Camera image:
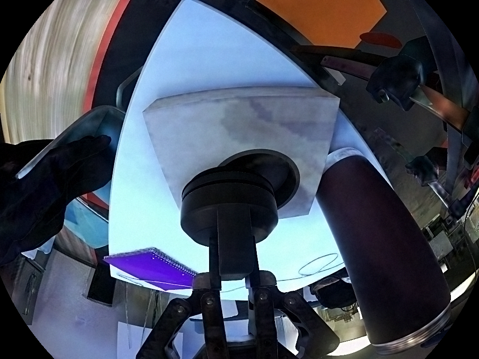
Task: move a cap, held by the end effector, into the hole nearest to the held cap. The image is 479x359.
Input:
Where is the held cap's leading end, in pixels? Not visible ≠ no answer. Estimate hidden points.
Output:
[227, 192]
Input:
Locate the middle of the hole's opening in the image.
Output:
[255, 189]
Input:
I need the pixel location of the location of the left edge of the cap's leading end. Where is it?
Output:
[189, 197]
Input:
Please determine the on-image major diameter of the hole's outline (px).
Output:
84 px
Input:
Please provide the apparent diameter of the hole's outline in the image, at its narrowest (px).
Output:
60 px
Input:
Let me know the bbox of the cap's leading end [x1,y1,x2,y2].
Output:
[187, 165, 267, 211]
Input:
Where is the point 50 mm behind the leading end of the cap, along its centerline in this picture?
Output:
[231, 248]
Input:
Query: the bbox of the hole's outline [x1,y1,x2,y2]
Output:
[212, 153, 295, 215]
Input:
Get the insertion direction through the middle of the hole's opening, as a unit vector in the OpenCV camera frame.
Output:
[-0.09, -0.66, 0.75]
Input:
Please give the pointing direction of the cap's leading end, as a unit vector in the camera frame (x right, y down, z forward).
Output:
[-0.09, -0.79, 0.61]
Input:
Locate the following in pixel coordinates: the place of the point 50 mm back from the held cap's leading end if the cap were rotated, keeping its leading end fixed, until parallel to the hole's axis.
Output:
[230, 243]
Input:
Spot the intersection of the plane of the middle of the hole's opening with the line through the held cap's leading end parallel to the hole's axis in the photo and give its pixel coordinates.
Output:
[227, 185]
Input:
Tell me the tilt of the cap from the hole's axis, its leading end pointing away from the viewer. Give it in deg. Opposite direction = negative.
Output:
-11.1
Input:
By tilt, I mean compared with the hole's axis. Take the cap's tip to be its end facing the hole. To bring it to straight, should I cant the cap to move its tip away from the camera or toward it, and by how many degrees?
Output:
Tip away from the camera, 11.1°
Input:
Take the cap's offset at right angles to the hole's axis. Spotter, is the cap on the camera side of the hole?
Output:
Yes
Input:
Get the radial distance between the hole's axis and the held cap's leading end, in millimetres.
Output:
27.1 mm
